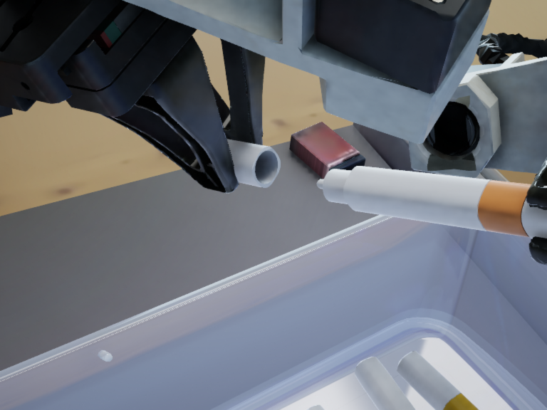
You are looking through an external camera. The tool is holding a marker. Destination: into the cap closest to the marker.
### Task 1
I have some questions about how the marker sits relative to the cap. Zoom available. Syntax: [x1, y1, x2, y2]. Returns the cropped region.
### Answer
[200, 80, 430, 310]
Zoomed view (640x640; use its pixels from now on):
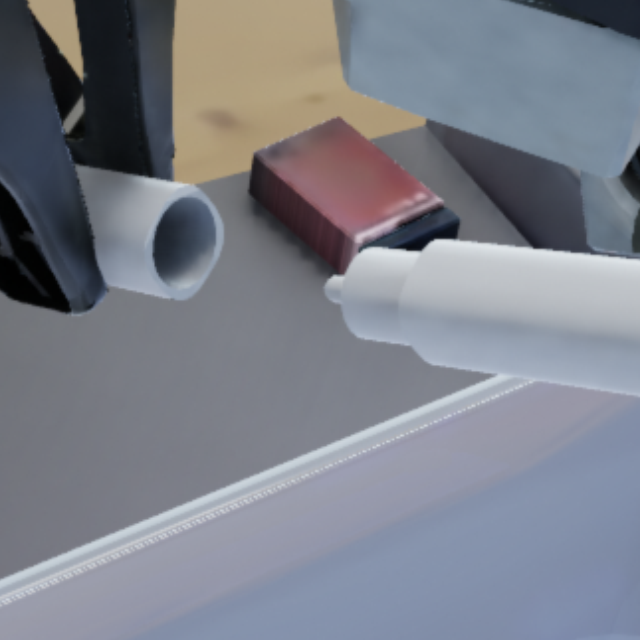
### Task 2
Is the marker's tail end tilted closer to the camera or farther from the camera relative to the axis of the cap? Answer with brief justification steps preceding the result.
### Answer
If it were straight, the marker would be seen about 52° from end-on
It's seen about 51° from end-on
Its tail end leans 52 - 51 = 1° closer to the camera, so its leading end points farther from the camera
Answer: closer
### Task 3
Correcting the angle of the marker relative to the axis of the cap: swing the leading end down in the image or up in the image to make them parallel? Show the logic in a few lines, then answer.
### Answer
Leading end at [327, 287]
30 mm back along its center line: [547, 316]
If it were straight, that would be at [549, 333]
The difference has a component of 16.6 px up in the image
At about 9.52 px/mm, that's 16.6 / 9.52 = 1.7 mm
Its tail end leans asin(1.7 / 30) = 3° that way, so its leading end points down in the image
Answer: up
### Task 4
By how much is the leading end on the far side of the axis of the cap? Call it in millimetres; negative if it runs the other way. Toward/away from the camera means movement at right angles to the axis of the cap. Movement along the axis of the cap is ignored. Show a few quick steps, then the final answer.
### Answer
Leading end at [327, 287], cap at [184, 243]
Gap along the axis ≈ 20.0 mm
Pushed straight in, it lands at [196, 260]
Its miss has a component of 15.0 px farther from the camera
Scale that way ≈ 5.55 px/mm
Offset = 15.0 / 5.55 = 2.7 mm
Answer: 2.7
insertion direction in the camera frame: [-0.74, -0.18, 0.65]
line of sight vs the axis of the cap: 49°
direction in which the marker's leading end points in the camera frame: [-0.73, -0.12, 0.67]
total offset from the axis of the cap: 3.2 mm
